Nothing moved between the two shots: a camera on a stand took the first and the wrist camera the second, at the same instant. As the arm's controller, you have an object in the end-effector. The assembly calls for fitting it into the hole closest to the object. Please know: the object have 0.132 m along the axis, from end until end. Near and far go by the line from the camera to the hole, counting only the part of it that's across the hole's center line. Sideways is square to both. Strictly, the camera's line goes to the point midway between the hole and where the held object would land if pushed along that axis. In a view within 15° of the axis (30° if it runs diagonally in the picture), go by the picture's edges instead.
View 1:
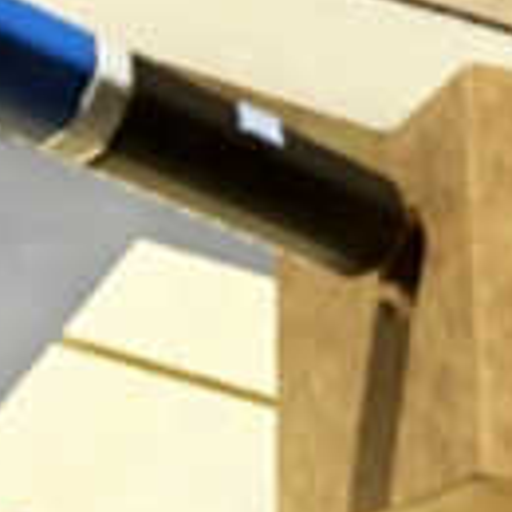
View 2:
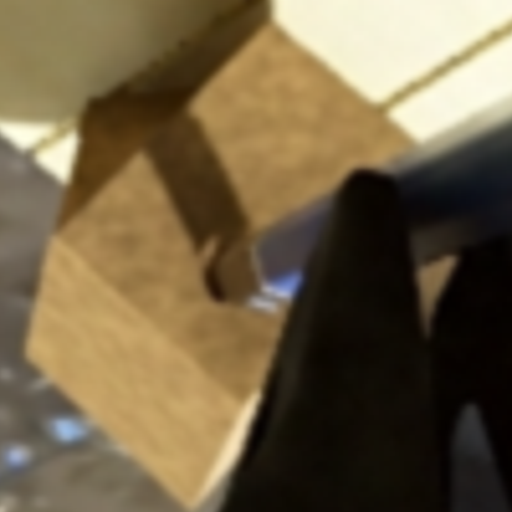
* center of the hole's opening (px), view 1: (401, 263)
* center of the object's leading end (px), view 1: (388, 237)
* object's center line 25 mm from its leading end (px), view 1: (76, 94)
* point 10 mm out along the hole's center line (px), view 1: (269, 249)
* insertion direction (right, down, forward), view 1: [0.90, 0.10, 0.43]
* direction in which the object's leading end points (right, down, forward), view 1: [0.77, 0.35, 0.54]
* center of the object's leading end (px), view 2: (248, 276)
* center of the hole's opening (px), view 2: (235, 268)
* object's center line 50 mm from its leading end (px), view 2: (348, 233)
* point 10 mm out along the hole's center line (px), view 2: (250, 232)
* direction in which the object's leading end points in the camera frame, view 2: [-0.17, 0.31, 0.94]
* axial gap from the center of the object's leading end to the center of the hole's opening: 1.0 mm
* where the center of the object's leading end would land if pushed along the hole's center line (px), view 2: (246, 280)
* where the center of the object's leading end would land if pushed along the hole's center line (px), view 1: (401, 239)
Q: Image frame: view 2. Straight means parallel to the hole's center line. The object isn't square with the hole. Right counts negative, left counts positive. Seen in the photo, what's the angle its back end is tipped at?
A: -7°
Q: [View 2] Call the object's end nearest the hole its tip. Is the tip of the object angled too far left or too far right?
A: Too far left
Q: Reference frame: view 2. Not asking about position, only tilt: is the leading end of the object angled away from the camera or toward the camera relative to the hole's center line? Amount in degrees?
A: away, 16 degrees
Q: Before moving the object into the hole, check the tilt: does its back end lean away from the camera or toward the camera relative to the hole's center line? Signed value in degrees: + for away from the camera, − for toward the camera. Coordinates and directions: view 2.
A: -16
